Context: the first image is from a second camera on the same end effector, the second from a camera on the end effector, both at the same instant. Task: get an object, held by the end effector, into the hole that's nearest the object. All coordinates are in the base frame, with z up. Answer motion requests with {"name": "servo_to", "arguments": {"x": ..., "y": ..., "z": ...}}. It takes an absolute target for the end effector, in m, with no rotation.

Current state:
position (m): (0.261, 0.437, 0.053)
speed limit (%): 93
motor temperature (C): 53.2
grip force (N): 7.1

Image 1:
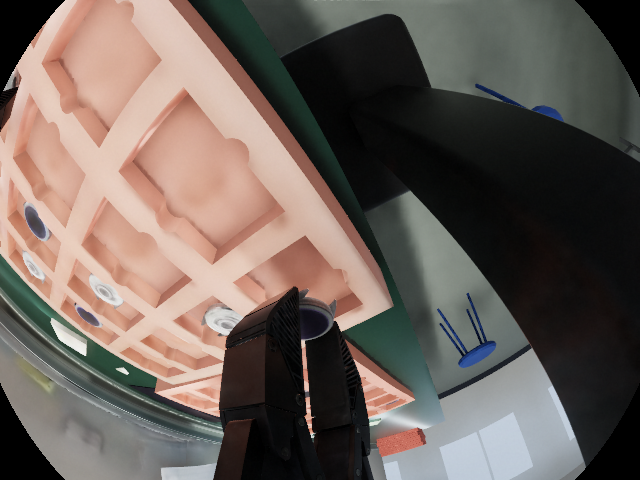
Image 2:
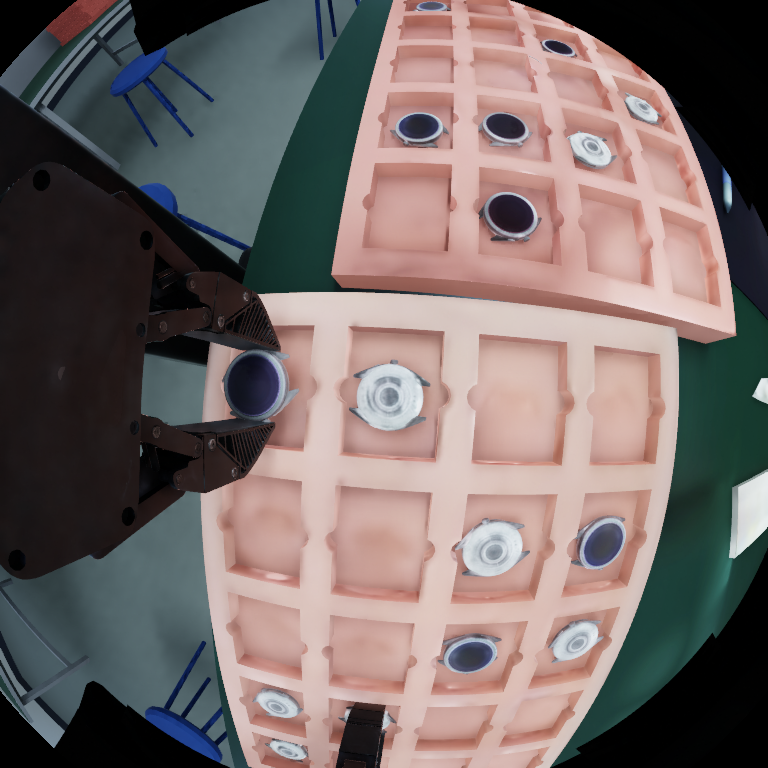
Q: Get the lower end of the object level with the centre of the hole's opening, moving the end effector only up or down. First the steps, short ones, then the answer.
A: Now at (0.261, 0.437, 0.053)
Move by (0.000, 0.000, -0.014)
x: 0.261 + 0.000 = 0.261
y: 0.437 + 0.000 = 0.437
z: 0.053 - 0.014 = 0.039
Final answer: {"name": "servo_to", "arguments": {"x": 0.261, "y": 0.437, "z": 0.039}}
